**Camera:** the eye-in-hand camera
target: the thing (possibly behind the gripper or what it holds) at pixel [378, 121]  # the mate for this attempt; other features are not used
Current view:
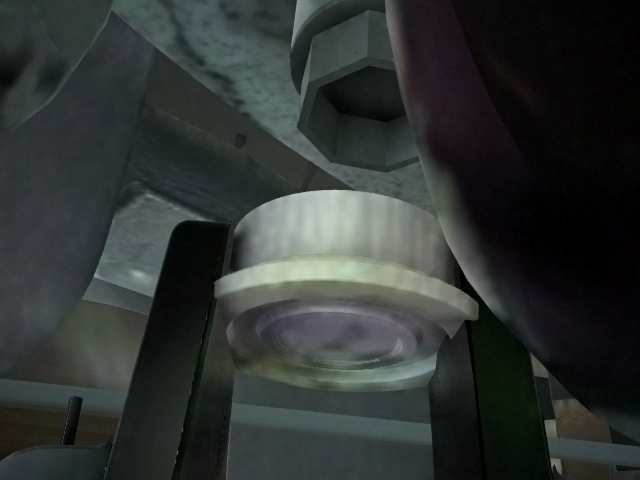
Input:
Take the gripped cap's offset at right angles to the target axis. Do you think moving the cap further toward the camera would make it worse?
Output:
No

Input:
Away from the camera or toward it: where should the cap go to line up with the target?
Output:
Toward it

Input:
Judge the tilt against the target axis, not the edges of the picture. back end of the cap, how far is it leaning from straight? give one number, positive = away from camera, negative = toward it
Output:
+2°

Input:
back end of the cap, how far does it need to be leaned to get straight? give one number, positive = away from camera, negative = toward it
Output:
-2°

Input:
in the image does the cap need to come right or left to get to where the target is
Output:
right
